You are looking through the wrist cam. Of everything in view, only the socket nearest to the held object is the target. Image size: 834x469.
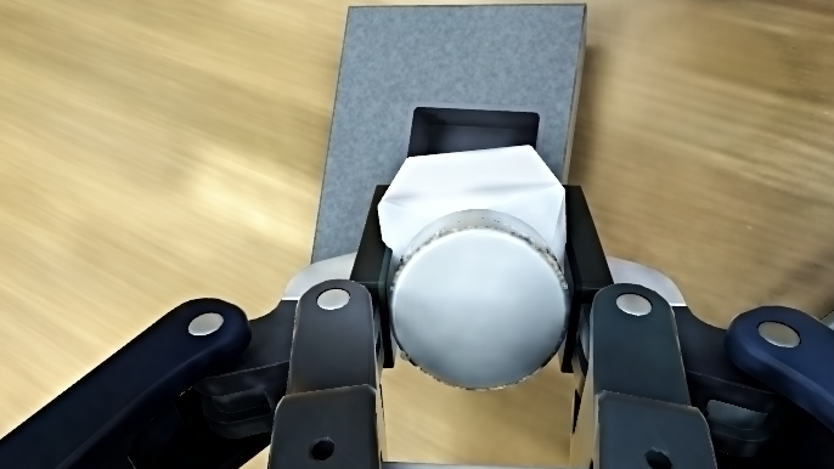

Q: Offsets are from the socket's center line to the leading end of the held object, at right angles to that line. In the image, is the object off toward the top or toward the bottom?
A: Bottom

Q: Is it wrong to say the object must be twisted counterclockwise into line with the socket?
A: Yes

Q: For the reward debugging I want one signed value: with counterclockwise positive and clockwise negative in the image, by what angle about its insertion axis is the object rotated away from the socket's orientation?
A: 11°

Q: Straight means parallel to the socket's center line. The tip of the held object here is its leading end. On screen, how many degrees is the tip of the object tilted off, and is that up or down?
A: 24°, up

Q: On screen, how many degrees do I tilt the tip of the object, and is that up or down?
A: 24°, down

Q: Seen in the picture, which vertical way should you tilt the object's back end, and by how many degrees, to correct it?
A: Up, 24°

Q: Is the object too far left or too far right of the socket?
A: right

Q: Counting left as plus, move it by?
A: 5 mm

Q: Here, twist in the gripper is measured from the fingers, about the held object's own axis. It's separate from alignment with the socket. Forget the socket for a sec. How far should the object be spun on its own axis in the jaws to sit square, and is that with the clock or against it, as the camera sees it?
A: 6 degrees with the clock

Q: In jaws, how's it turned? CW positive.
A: -6°

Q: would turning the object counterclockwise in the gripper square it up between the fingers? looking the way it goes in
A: no

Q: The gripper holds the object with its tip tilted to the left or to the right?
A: The tip is tilted to the left.

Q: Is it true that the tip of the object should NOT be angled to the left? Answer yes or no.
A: yes
